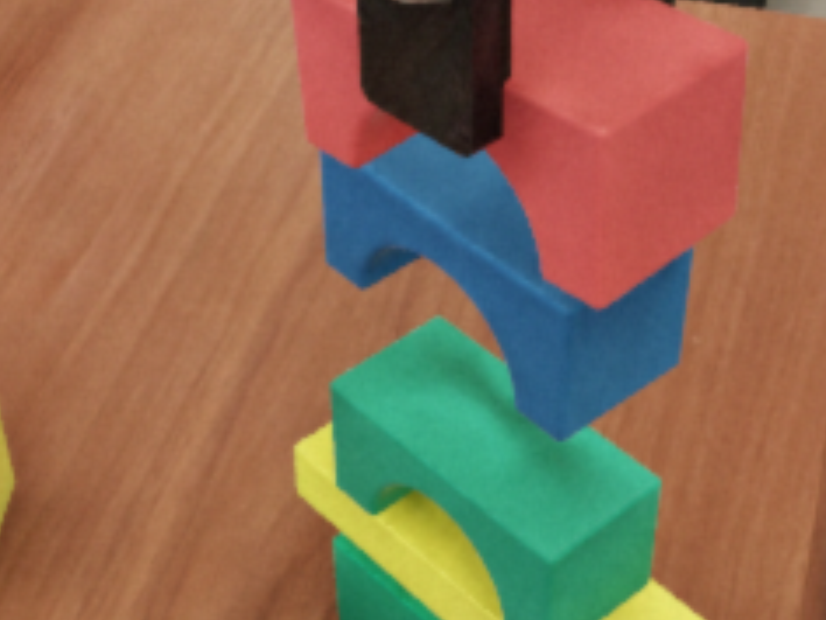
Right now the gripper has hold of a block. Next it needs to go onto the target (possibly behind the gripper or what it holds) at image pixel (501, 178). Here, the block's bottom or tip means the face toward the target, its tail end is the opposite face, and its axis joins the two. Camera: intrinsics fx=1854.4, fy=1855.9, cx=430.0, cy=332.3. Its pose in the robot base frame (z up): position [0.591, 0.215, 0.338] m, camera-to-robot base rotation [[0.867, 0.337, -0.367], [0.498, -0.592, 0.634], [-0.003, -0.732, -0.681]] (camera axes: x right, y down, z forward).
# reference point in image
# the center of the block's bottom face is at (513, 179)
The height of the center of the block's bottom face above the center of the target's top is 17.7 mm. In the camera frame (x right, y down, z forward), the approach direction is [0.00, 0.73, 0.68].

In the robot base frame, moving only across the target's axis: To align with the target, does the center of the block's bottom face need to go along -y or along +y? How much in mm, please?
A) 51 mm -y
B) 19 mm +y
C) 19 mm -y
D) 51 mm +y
B

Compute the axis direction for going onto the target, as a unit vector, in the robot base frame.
[0.00, 0.00, -1.00]

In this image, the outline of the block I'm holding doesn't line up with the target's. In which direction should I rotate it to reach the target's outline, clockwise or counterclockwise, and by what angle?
Clockwise, 3°.

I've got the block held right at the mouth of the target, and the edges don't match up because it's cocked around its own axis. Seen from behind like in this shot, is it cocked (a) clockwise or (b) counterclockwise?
b

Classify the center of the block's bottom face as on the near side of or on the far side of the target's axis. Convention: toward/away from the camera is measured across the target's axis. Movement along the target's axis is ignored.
Near side

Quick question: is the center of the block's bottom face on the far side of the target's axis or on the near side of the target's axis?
Near side

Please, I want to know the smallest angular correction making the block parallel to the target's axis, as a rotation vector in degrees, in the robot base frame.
[1, 3, 0]

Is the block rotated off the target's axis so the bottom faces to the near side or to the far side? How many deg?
Near side, 2°

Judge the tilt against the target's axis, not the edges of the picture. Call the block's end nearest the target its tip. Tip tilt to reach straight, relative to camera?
2° away from the camera.

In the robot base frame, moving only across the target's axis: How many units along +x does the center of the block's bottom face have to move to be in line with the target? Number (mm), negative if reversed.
-12

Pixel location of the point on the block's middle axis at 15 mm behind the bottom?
(511, 92)

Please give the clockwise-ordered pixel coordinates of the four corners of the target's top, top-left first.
(313, 130), (442, 63), (701, 229), (569, 312)

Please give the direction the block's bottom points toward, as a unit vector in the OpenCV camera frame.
[0.04, 0.76, 0.65]

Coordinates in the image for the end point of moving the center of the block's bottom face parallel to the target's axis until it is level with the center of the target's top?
(510, 270)

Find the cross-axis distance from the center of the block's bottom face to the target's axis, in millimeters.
23 mm
